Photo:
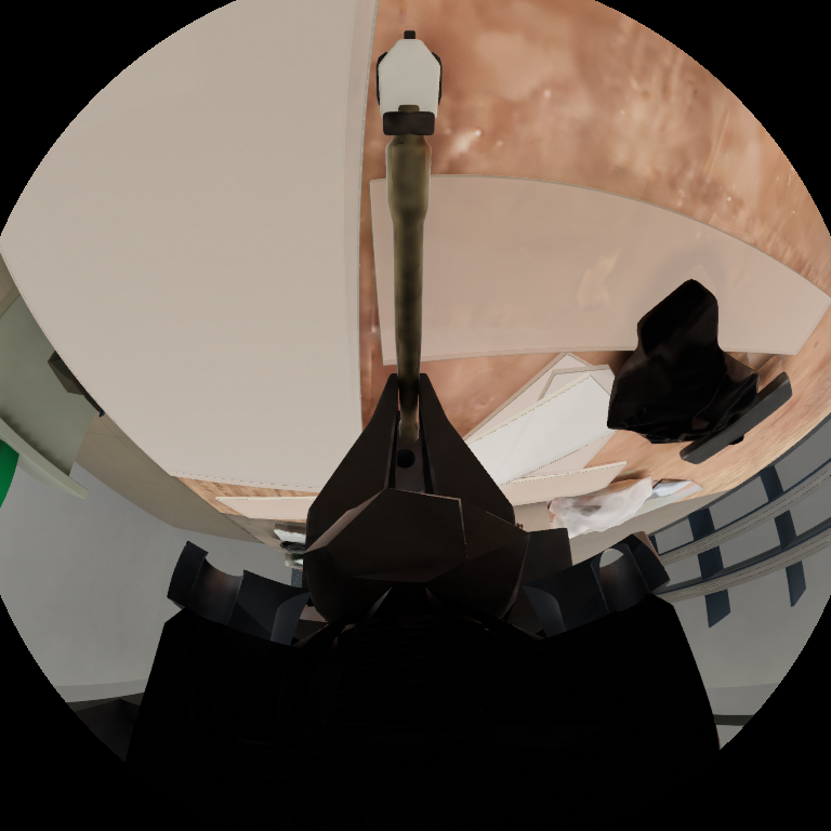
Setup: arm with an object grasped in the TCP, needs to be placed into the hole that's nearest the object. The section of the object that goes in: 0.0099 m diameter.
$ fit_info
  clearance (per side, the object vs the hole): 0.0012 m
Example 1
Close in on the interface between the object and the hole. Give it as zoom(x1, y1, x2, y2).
zoom(370, 380, 480, 490)
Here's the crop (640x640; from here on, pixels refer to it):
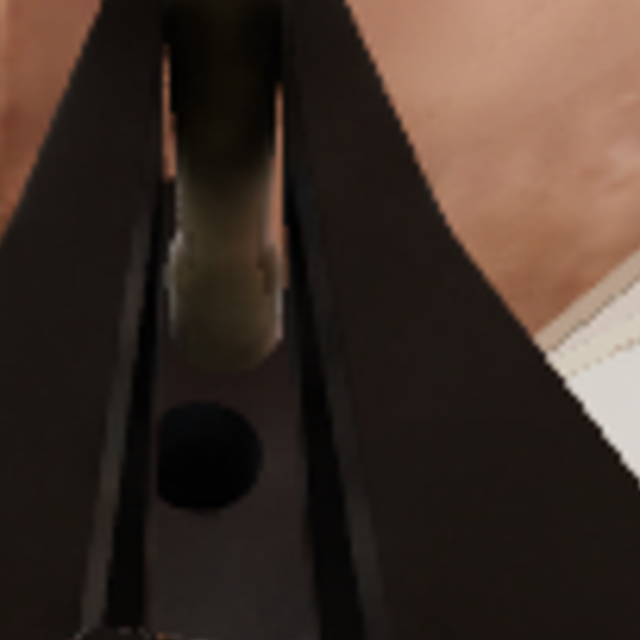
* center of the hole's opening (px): [200, 456]
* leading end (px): [225, 330]
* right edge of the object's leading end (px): [281, 330]
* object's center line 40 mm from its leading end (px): [223, 20]
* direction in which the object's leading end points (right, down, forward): [-0.01, 0.62, 0.78]
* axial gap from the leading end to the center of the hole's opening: 20.0 mm
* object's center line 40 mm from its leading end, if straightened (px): [231, 46]
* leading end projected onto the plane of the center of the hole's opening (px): [223, 433]
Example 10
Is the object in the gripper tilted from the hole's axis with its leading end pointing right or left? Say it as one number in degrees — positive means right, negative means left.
1
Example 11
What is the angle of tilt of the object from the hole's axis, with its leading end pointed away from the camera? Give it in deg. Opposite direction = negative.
-4
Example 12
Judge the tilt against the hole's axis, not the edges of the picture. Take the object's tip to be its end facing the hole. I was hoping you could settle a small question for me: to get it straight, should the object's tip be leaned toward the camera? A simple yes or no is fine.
No
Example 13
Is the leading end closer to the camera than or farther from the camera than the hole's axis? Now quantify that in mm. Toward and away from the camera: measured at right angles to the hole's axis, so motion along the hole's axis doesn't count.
farther, 2.6 mm
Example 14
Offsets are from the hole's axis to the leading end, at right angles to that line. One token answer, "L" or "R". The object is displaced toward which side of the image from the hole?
R
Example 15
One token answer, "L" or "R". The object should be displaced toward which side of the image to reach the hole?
L
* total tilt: 4 degrees
